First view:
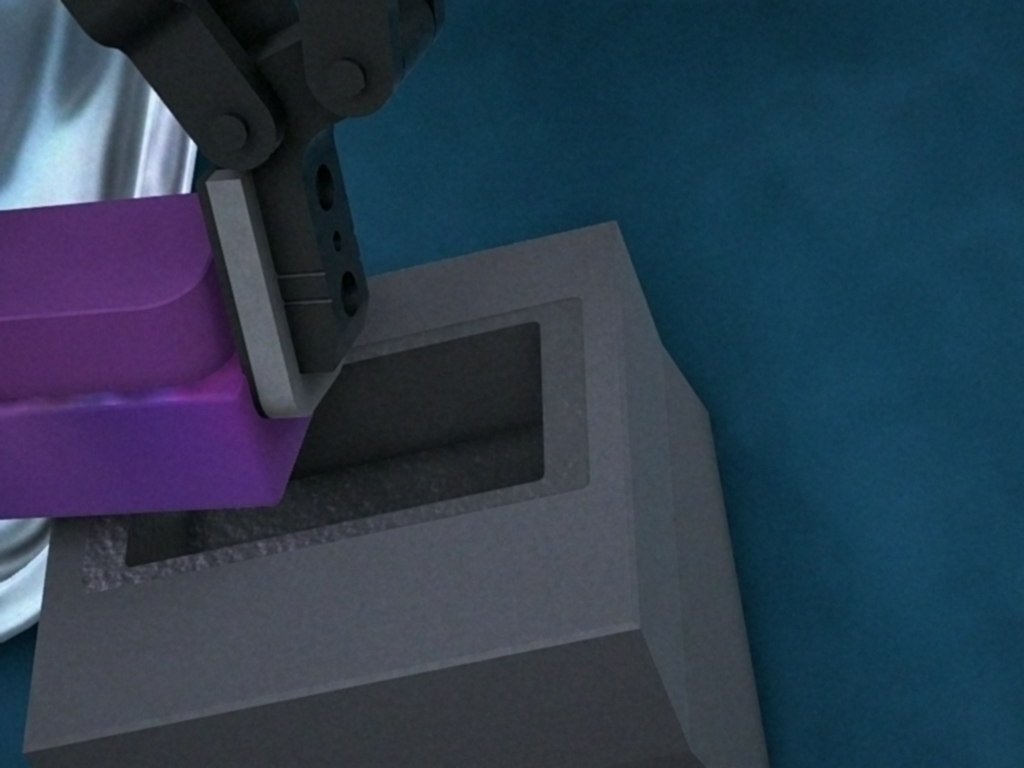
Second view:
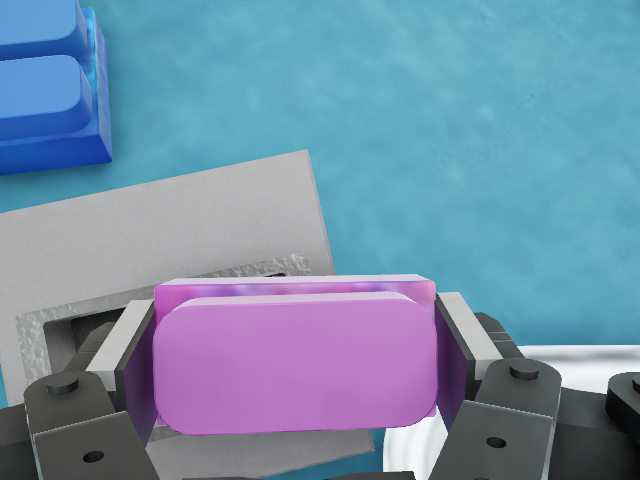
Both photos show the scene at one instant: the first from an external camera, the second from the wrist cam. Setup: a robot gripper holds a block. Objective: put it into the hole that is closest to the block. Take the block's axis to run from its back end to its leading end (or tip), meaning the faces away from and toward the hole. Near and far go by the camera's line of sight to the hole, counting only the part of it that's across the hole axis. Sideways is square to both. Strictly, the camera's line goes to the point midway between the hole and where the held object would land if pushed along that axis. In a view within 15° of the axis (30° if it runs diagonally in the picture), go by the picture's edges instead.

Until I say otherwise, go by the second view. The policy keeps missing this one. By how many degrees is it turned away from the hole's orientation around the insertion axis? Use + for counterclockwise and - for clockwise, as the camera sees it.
-11°
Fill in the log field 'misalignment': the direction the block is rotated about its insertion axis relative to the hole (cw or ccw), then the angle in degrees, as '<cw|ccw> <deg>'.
cw 11
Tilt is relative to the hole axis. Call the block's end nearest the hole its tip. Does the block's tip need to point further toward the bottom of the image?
Yes
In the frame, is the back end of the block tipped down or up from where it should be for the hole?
down
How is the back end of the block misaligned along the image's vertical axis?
Tilted down
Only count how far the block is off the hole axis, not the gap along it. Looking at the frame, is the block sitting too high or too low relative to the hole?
Too high
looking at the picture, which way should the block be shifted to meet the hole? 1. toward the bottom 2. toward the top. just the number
1
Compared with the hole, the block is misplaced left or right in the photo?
Right
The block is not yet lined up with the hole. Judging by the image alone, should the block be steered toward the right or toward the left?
Toward the left
